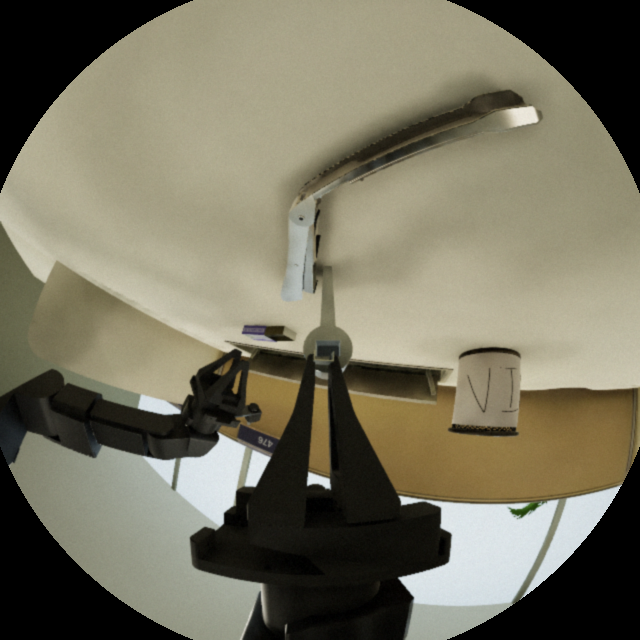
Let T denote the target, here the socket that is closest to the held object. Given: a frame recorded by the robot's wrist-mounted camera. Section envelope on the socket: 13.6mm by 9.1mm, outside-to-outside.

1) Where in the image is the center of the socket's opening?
(328, 348)

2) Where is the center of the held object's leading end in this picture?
(321, 360)

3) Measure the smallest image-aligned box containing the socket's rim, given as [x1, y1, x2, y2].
[315, 340, 340, 356]

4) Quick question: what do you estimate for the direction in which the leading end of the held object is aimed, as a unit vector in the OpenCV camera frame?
[-0.04, 0.25, 0.97]

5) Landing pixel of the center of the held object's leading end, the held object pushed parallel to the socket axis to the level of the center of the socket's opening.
(321, 360)

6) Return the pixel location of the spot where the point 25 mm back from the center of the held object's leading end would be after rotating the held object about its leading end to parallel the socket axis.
(320, 350)

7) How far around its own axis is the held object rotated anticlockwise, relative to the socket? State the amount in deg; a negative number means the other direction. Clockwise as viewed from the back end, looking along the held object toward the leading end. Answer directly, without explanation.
-3

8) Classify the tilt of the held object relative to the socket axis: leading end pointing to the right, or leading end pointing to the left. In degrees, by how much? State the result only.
left, 3°

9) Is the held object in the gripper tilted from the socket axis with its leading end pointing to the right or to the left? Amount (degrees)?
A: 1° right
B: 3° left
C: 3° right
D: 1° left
B

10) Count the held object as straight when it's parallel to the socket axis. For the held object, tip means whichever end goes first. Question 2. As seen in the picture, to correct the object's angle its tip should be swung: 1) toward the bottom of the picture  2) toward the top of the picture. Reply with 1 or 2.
1

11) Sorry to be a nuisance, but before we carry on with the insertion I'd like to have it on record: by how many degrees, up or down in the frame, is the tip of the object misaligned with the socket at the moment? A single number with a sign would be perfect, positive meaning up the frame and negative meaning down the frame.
+5°

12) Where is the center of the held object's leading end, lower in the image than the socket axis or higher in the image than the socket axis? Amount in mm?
lower, 7.1 mm

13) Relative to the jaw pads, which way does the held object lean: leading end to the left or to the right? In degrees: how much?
0°
